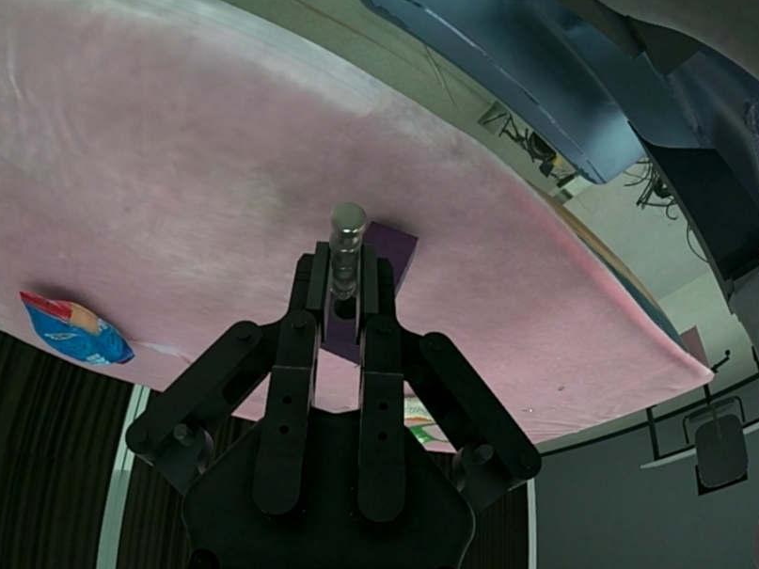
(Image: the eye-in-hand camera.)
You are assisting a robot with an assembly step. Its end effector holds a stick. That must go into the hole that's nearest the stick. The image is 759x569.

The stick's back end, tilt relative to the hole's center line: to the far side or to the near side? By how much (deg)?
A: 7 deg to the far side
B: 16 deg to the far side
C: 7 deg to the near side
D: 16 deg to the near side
D
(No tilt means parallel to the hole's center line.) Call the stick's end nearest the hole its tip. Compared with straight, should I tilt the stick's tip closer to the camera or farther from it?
Closer to the camera.
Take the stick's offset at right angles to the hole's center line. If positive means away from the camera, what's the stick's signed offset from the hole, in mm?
-14 mm
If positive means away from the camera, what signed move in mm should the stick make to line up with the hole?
+14 mm
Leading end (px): (342, 292)
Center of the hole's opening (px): (347, 307)
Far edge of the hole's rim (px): (347, 295)
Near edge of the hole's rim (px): (346, 319)
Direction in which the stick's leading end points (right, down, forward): [0.01, 0.31, 0.95]
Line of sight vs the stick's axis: 17 deg
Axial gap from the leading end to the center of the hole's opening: 39 mm
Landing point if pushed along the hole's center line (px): (341, 327)
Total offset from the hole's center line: 15 mm
